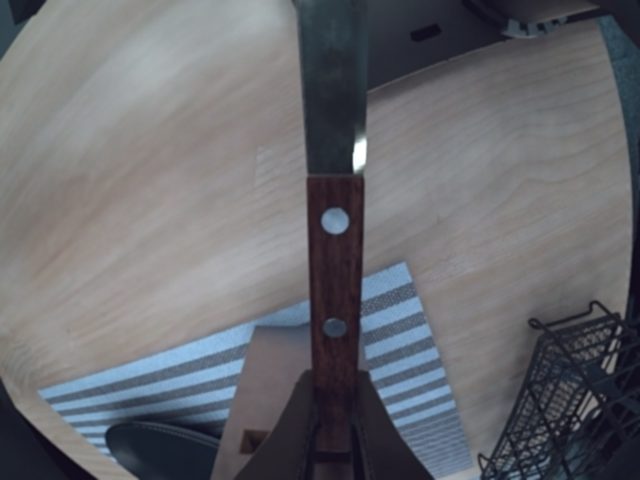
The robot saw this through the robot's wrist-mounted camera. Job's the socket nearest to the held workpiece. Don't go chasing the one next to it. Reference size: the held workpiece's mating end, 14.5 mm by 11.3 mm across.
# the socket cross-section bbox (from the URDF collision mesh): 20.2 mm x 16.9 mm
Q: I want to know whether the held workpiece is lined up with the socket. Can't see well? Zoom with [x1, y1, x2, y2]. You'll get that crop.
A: [260, 340, 400, 480]
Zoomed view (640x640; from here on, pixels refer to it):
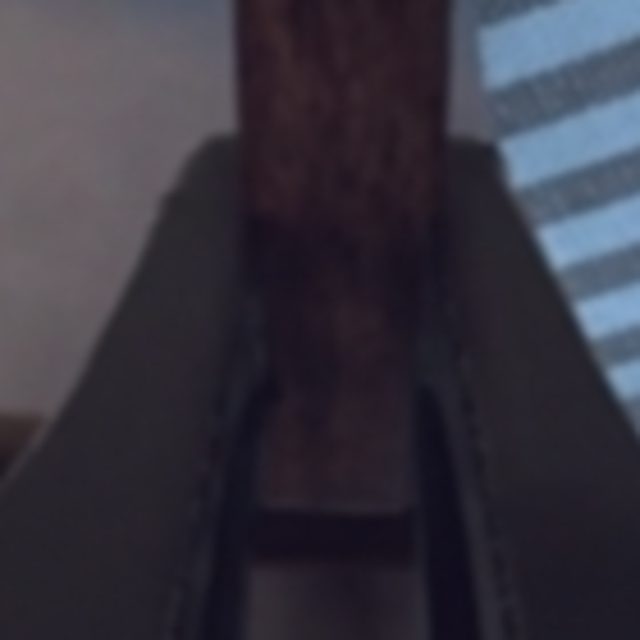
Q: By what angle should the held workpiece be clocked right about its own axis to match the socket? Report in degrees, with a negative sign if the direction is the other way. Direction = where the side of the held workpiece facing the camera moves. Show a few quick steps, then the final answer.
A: Across its leading end, its midline runs from [254, 461] to [421, 468]
Matched to the socket, that would run from [253, 465] to [421, 464]
So it's rolled about 3° left
Answer: 3
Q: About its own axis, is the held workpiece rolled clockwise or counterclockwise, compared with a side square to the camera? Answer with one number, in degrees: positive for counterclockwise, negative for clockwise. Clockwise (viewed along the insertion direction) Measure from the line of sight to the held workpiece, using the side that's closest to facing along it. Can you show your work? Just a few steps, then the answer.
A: Across its leading end, its midline runs from [254, 461] to [421, 468]
Square to the camera, that would run from [253, 464] to [421, 466]
So it's rolled about 2° clockwise
Answer: -2
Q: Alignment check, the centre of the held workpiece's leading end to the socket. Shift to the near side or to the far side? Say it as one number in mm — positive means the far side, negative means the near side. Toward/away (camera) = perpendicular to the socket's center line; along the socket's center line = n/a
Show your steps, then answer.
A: Leading end at [337, 466], socket at [340, 480]
Gap along the axis ≈ 7.4 mm
Pushed straight in, it lands at [338, 506]
Its miss has a component of 25.3 px to the near side
Scale that way ≈ 9.26 px/mm
Offset = 25.3 / 9.26 = 2.7 mm
Answer: 2.7
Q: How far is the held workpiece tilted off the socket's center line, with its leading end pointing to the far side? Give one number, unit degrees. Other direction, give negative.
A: 0
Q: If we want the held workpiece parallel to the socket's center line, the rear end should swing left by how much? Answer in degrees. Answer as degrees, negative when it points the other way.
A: 1
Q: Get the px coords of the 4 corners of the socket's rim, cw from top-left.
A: [230, 405], [449, 402], [460, 556], [221, 560]
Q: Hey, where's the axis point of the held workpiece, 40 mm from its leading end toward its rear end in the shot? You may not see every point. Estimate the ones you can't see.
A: [343, 163]
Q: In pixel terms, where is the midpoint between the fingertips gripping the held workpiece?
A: [342, 189]
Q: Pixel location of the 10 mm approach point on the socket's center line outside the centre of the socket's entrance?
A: [339, 424]
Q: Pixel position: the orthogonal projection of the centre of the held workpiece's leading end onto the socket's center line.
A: [340, 439]
